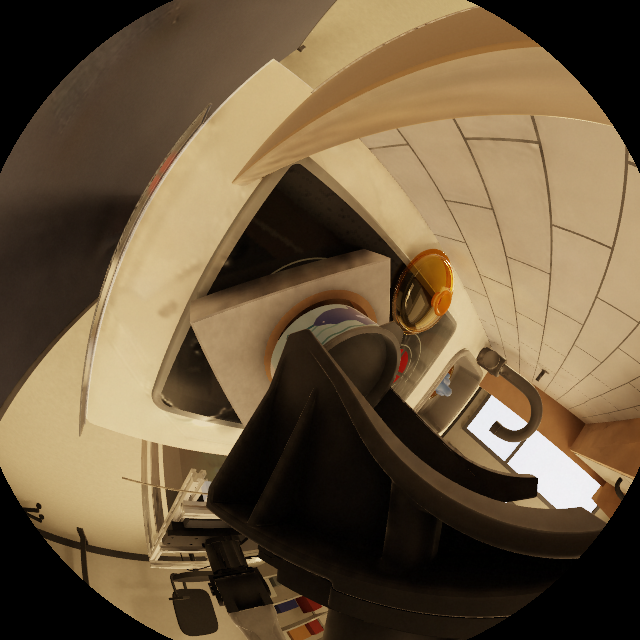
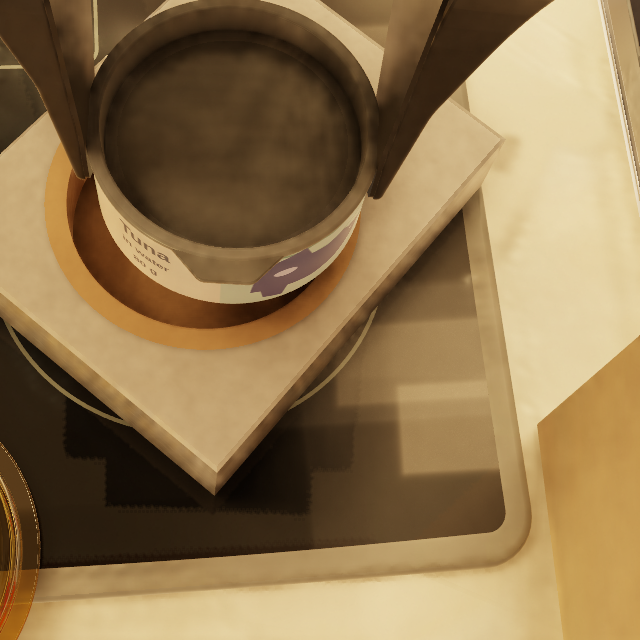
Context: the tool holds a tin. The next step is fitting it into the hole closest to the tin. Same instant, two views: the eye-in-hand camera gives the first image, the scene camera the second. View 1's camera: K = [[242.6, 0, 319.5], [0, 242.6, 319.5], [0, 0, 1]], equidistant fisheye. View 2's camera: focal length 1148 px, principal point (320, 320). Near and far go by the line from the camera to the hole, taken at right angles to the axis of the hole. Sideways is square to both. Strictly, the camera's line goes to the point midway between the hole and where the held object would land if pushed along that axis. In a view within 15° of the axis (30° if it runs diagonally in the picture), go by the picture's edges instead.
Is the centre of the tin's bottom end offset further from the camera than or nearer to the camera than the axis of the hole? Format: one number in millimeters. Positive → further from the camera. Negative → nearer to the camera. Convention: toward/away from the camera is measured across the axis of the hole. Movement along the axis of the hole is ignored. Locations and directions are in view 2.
2
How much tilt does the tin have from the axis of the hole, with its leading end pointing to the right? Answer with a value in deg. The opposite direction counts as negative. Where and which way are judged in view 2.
0
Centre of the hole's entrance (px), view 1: (326, 350)
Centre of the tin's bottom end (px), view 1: (324, 356)
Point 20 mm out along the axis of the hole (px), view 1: (343, 369)
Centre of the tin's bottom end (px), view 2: (231, 179)
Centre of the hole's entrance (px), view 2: (205, 200)
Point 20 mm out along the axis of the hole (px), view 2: (206, 163)
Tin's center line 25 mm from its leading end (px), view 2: (234, 130)
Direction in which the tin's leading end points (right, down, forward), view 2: [-0.10, 0.32, 0.94]
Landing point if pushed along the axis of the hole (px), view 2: (230, 194)
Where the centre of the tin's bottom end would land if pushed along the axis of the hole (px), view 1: (317, 349)
